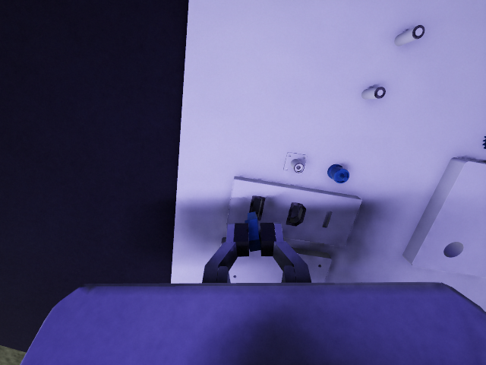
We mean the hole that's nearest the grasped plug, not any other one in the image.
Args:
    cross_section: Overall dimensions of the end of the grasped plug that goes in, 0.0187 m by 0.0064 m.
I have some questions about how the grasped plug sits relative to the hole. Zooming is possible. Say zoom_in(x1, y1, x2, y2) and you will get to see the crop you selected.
zoom_in(200, 160, 300, 260)
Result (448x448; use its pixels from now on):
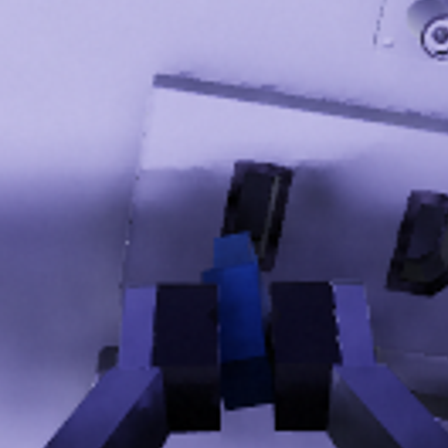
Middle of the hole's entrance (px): (254, 216)
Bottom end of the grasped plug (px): (243, 277)
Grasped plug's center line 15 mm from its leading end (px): (244, 332)
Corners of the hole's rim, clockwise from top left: (244, 170), (281, 176), (263, 261), (227, 256)
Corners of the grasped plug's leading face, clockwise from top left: (213, 238), (248, 231), (272, 313), (238, 320)
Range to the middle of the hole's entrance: 19.5 cm
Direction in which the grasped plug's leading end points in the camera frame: [0.04, -0.45, 0.89]
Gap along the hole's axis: 0.0238 m
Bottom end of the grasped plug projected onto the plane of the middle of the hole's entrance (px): (240, 217)
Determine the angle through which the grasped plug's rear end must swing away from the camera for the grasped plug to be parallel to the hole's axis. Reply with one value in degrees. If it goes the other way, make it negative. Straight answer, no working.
-7
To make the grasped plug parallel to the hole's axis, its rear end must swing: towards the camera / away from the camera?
Towards
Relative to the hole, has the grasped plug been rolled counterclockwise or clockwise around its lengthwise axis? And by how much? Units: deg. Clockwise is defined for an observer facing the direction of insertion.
24 degrees counterclockwise
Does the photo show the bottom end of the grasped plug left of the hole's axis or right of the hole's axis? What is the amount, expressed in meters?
0.0028 m left
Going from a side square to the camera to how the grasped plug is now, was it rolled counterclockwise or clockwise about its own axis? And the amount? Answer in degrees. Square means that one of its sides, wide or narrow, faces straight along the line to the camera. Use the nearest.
13 degrees counterclockwise
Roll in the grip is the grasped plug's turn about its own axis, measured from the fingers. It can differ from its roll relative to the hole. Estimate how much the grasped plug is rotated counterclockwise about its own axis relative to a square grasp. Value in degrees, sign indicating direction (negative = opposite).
13
